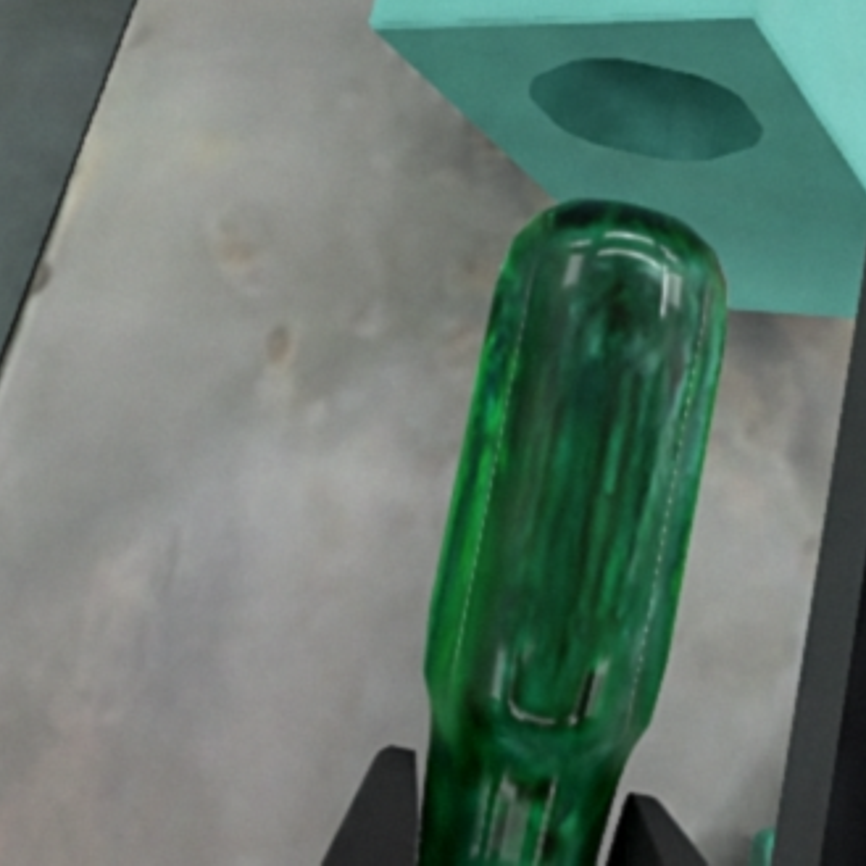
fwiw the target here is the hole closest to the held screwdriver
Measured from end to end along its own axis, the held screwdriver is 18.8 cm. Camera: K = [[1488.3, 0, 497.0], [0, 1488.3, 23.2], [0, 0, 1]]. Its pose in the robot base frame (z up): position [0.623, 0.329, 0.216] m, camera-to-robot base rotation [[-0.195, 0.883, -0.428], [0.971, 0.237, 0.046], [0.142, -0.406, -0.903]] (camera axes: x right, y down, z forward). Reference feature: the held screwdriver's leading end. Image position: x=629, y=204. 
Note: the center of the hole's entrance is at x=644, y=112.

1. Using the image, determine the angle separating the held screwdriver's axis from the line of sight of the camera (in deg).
83°
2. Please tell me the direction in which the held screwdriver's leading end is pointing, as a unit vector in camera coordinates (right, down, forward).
[0.21, -0.95, 0.22]
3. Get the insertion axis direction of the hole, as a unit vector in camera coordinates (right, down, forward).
[0.22, -0.88, 0.43]
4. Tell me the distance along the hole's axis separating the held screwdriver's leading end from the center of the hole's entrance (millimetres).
11.2 mm
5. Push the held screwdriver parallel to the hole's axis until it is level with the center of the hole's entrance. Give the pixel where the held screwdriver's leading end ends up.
x=648, y=107
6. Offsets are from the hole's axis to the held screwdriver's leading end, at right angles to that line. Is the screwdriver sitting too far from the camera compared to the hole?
No
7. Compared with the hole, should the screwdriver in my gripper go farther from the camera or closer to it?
It should go farther from the camera.
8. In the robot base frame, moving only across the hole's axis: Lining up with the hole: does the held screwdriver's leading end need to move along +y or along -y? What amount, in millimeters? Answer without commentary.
0.0 mm
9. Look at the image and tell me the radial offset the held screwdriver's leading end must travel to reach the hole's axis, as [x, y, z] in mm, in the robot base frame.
[0.0, 0.0, -1.6]
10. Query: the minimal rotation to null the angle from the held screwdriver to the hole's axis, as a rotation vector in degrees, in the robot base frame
[0, -12, -2]
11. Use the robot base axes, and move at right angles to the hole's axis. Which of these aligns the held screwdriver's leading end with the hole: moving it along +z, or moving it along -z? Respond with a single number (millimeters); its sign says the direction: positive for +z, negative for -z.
-1.6
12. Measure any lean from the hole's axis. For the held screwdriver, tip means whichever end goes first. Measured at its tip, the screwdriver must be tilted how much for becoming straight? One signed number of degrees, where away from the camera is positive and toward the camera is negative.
+13°
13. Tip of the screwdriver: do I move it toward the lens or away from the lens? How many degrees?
Away from the lens, 13°
